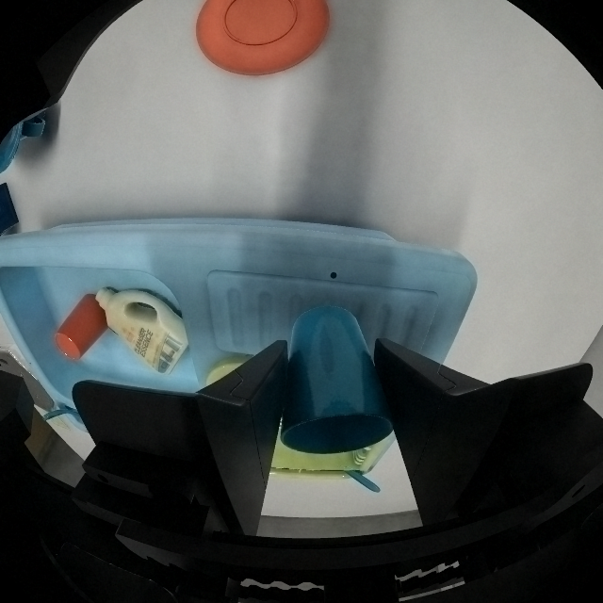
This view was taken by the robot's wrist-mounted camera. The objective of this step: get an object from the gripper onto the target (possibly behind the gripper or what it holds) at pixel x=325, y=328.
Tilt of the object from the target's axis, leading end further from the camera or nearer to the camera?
Nearer

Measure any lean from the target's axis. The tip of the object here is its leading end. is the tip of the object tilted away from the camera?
no

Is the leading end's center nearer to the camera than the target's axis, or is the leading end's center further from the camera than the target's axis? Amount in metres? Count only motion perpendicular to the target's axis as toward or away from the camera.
Nearer, 0.0090 m

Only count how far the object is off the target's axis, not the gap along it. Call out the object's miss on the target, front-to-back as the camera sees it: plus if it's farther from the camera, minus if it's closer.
-9.0 mm

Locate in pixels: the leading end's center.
(325, 329)

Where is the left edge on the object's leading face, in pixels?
(292, 332)

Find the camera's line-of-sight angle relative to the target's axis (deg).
39 degrees

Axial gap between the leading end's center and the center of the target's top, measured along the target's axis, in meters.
0.0118 m

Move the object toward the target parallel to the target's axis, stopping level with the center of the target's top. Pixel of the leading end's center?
(324, 314)

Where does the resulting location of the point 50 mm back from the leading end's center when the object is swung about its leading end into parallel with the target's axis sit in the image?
(332, 421)

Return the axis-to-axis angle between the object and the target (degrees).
9 degrees
